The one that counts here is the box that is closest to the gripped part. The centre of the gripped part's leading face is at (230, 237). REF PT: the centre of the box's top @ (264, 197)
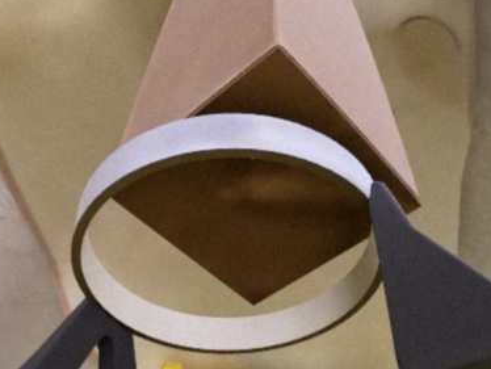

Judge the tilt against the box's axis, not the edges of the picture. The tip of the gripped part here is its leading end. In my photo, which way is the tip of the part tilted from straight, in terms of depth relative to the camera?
Toward the camera
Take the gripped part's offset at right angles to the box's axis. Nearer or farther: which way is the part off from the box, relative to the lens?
Farther
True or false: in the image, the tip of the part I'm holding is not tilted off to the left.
False
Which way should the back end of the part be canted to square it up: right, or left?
It should be canted left.
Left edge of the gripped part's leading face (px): (79, 240)
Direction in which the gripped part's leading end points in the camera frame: [-0.04, -0.80, 0.60]
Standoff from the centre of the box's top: 9.1 mm
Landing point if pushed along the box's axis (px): (231, 215)
